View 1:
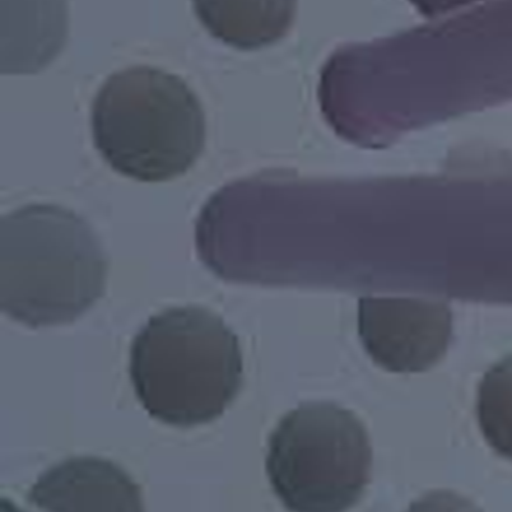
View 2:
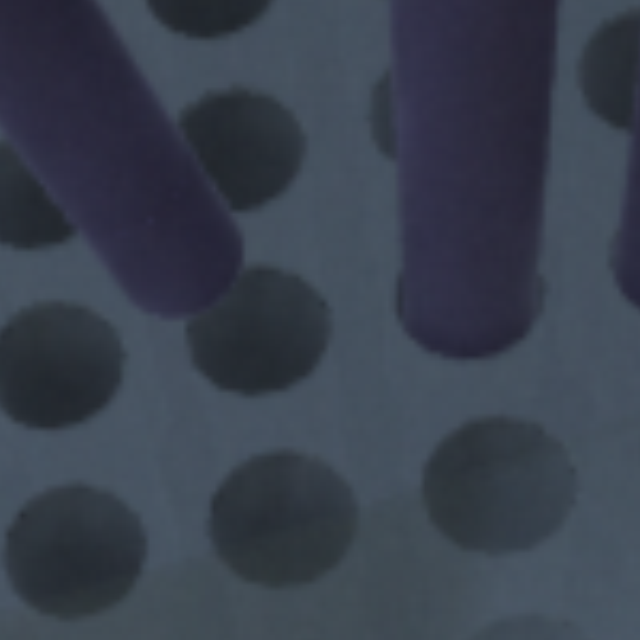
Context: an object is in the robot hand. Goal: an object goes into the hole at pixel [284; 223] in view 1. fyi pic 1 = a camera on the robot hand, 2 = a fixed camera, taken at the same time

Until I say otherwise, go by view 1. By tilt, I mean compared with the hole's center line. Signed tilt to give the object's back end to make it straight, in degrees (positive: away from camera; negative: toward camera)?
+10°

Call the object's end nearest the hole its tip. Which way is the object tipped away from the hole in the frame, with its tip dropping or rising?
rising

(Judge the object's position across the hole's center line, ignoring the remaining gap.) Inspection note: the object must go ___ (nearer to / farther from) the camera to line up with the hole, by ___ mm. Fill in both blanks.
Farther from, 5.3 mm

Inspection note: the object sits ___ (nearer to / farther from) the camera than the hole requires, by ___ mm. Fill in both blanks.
Nearer to, 5.3 mm

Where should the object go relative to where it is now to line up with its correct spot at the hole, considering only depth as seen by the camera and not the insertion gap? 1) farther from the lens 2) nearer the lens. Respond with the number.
1
